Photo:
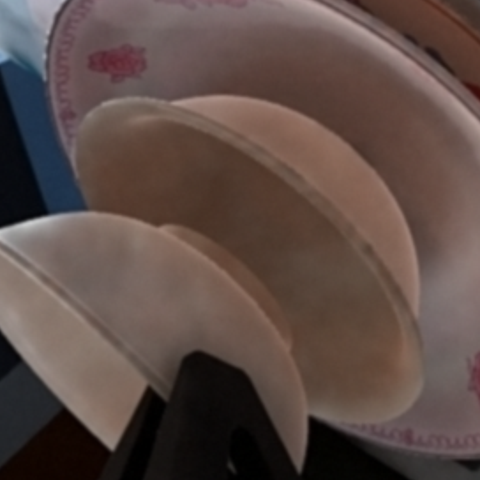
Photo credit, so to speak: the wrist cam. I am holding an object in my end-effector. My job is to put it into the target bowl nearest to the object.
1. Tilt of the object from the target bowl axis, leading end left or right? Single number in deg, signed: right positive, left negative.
1
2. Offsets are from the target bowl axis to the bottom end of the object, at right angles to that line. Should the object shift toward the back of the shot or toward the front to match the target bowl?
Toward the front
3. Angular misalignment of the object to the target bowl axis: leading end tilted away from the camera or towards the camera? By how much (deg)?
towards, 1°
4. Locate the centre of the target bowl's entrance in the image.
(230, 281)
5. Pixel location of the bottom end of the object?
(219, 293)
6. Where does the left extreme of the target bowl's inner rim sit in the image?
(85, 147)
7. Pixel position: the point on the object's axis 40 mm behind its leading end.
(114, 399)
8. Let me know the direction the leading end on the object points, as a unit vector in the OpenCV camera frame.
[0.68, -0.55, 0.49]
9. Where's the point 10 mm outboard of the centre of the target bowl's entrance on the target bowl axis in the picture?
(206, 307)
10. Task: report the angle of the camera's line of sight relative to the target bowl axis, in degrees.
66°
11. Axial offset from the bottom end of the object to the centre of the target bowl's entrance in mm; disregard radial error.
2.9 mm
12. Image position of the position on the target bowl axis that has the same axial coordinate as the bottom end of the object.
(223, 288)
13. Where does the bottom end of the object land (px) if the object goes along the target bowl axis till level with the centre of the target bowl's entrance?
(226, 286)
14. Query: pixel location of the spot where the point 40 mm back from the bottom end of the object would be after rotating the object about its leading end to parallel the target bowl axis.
(116, 401)
